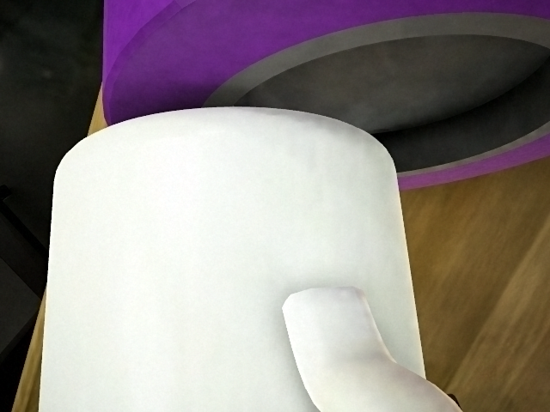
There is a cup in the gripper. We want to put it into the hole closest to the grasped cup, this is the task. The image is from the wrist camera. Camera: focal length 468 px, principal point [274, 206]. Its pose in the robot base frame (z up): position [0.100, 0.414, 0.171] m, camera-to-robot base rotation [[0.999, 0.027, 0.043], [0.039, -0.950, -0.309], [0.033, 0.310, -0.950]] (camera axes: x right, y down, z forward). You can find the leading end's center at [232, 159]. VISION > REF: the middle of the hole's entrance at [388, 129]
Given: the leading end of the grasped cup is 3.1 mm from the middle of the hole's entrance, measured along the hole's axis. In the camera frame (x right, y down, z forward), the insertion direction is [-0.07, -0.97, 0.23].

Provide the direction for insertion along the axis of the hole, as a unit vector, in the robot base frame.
[-0.08, 0.85, -0.52]
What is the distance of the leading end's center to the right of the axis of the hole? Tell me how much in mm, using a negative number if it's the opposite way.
-33.1
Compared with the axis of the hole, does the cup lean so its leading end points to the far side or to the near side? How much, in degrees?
near side, 1.4°
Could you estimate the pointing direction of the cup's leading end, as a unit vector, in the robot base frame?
[-0.08, 0.86, -0.50]
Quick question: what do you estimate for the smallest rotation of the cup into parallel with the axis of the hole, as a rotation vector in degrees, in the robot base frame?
[-1, 0, 0]
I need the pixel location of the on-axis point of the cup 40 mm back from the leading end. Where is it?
[241, 356]
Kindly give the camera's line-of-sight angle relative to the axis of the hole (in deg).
69.0°
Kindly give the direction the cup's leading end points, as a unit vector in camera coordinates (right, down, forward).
[-0.06, -0.98, 0.21]
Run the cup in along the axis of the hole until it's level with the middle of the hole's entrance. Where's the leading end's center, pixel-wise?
[231, 146]
